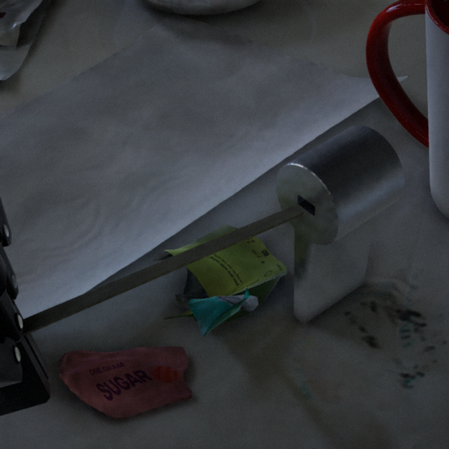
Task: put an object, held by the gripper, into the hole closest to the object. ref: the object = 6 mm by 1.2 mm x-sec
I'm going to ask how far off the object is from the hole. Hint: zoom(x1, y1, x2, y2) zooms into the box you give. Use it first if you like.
zoom(250, 150, 350, 250)
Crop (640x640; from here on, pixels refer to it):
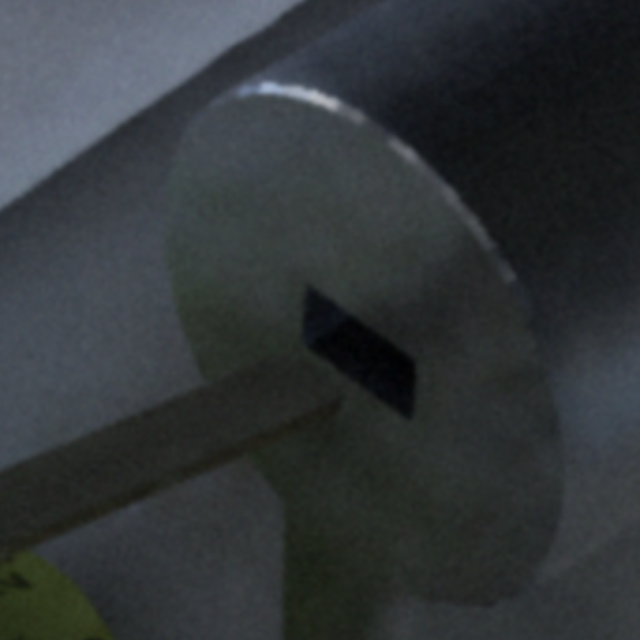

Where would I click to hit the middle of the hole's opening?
(358, 352)

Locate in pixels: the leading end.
(319, 378)

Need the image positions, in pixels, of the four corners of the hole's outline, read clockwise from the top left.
(305, 281), (417, 361), (412, 422), (301, 343)

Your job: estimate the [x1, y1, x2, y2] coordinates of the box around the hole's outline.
[301, 281, 417, 422]

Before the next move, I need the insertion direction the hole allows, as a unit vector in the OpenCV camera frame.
[0.75, -0.45, 0.48]

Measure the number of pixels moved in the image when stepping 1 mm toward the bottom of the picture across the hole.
15.9

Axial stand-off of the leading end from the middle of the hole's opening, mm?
1.6 mm

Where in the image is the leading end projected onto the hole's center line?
(340, 363)

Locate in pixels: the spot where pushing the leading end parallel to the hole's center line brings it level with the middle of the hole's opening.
(337, 367)

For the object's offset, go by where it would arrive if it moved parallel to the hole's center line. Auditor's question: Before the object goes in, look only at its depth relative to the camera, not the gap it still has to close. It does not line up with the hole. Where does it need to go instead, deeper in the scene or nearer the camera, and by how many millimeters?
Nearer the camera, 3.0 mm

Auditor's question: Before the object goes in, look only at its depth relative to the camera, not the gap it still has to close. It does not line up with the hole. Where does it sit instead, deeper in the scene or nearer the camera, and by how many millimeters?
Deeper in the scene, 3.0 mm

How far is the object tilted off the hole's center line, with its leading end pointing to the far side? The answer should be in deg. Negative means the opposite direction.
10.2

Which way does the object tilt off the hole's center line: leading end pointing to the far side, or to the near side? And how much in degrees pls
far side, 10.2°

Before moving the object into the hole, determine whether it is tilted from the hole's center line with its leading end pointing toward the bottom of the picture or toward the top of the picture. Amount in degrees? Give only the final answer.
down, 6.2°

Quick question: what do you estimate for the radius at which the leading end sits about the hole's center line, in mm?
3.0 mm
